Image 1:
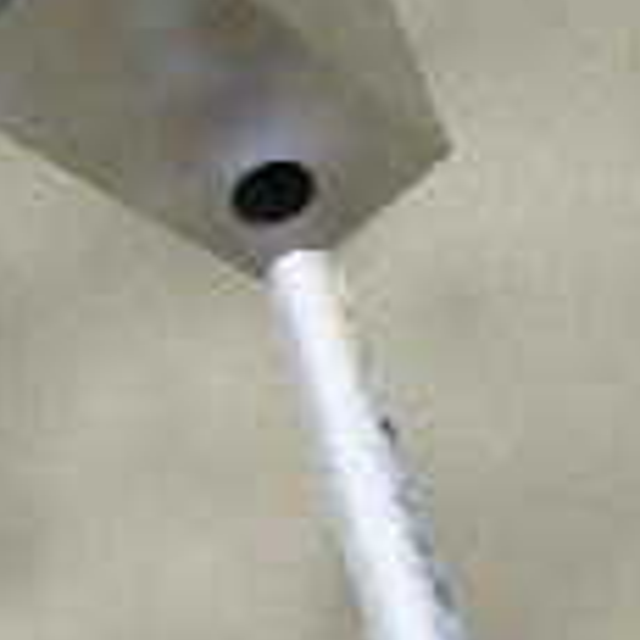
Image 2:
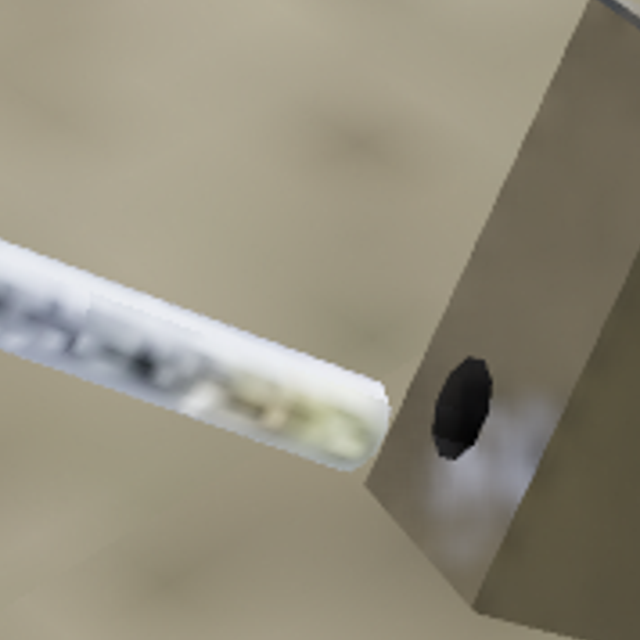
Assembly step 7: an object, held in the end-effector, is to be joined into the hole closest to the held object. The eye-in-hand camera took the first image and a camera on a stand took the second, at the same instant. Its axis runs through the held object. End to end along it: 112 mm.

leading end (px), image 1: [301, 273]
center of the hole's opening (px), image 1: [273, 194]
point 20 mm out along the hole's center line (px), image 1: [343, 398]
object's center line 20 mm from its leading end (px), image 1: [364, 472]
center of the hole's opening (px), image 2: [462, 408]
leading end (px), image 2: [365, 428]
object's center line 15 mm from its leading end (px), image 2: [169, 356]
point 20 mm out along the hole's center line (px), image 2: [191, 328]
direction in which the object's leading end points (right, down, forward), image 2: [0.73, 0.33, 0.60]
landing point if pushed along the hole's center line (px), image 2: [428, 446]
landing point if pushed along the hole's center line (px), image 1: [285, 227]
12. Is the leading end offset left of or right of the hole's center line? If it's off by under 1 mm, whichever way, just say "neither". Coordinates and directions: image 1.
neither
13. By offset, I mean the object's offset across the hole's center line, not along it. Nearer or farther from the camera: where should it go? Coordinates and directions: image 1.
nearer
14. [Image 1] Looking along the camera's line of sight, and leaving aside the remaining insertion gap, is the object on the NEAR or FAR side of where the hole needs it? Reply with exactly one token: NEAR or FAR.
FAR
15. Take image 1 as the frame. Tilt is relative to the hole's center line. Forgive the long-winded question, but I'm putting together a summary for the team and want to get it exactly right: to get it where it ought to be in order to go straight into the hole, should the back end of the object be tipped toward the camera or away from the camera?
Away
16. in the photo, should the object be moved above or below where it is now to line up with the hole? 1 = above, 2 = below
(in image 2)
1
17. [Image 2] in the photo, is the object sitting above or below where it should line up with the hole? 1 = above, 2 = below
2
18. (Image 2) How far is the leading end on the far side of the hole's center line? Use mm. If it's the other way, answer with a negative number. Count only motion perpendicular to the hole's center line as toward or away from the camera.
3
